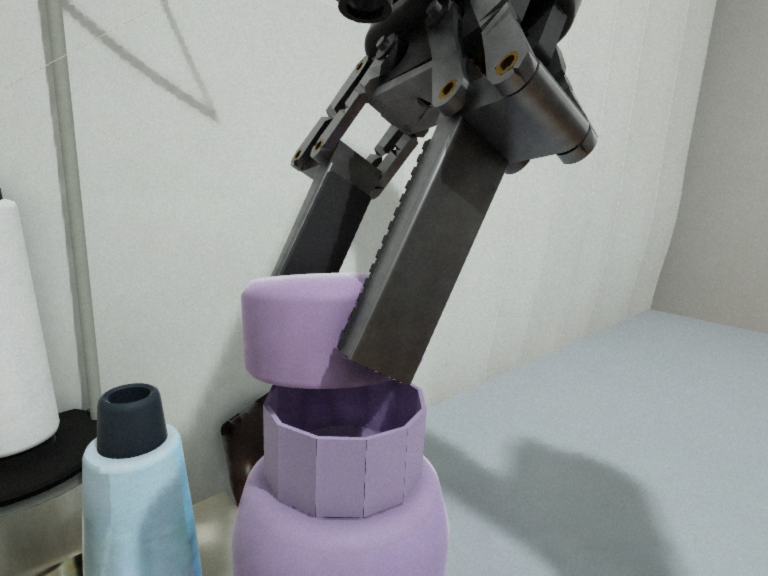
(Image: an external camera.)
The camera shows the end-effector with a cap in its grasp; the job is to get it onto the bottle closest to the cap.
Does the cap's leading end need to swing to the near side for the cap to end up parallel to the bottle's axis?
No

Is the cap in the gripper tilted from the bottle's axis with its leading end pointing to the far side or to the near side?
Near side

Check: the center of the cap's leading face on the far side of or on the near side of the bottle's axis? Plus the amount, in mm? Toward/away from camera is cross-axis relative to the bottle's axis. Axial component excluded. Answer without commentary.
Far side, 7.1 mm

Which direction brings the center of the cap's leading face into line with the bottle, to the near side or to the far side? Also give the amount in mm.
Near side, 7.1 mm

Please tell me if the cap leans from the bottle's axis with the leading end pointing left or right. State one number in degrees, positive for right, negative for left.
3

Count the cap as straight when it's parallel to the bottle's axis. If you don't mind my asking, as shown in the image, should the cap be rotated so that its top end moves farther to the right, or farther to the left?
Its top end should move 3° farther to the right.
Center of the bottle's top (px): [346, 396]
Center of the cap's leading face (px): [336, 361]
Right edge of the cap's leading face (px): [422, 358]
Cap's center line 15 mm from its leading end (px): [334, 315]
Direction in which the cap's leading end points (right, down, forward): [0.02, 0.99, 0.10]
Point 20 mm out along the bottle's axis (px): [348, 335]
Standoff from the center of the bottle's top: 8.6 mm
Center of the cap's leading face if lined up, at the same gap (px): [347, 370]
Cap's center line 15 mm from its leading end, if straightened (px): [337, 316]
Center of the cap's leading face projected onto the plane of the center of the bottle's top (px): [335, 386]
